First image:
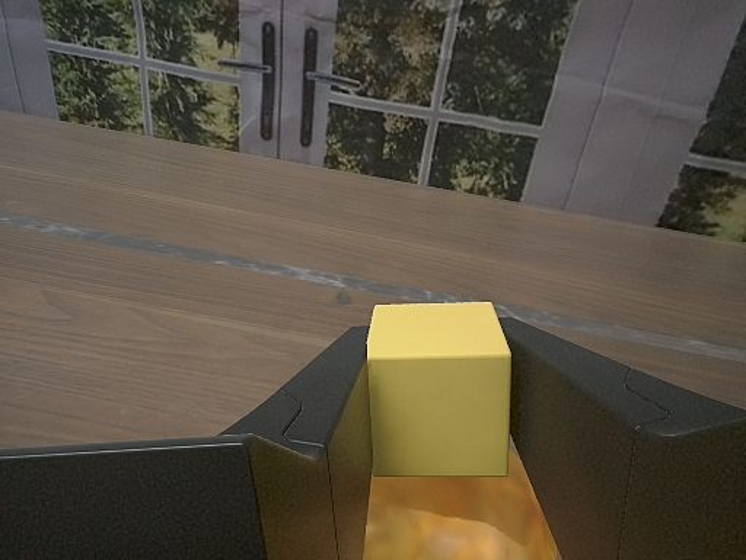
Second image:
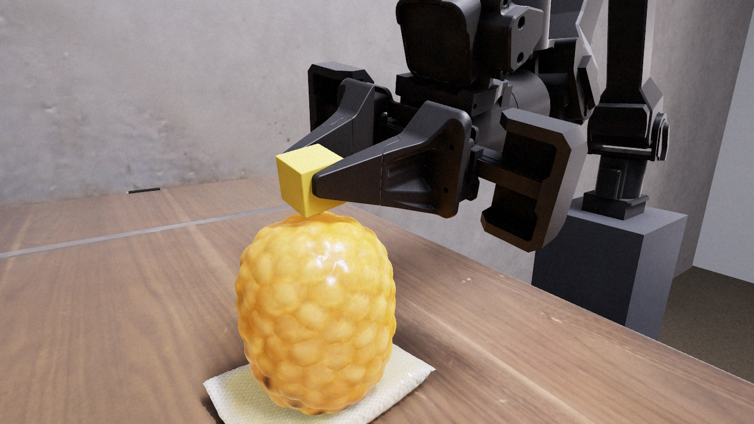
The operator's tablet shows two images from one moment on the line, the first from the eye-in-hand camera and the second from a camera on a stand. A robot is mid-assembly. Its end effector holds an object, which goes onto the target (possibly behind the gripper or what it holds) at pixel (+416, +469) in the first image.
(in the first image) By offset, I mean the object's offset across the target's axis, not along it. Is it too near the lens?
No
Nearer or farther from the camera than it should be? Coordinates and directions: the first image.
farther
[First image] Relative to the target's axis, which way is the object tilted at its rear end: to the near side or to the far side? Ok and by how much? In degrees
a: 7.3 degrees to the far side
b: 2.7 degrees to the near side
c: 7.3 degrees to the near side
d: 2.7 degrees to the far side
a
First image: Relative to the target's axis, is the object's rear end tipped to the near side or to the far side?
Far side
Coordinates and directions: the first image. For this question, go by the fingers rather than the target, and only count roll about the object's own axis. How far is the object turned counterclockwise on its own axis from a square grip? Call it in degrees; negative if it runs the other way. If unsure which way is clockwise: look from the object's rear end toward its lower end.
-5.2
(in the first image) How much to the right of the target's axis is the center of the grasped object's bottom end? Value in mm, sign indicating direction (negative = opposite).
2.5
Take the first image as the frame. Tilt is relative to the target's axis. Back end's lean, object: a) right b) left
b
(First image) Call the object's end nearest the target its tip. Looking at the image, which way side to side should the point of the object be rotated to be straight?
Left
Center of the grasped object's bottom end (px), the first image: (437, 438)
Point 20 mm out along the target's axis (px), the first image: (435, 394)
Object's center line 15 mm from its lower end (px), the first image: (435, 371)
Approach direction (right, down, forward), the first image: [-0.13, 0.87, 0.47]
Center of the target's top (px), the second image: (321, 214)
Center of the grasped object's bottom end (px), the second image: (314, 200)
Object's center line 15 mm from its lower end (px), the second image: (311, 174)
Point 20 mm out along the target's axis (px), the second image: (320, 176)
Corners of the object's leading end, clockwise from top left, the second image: (281, 198), (321, 184), (347, 202), (305, 219)
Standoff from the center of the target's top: 6.9 mm
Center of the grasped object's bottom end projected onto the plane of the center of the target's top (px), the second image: (314, 213)
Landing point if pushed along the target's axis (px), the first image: (430, 462)
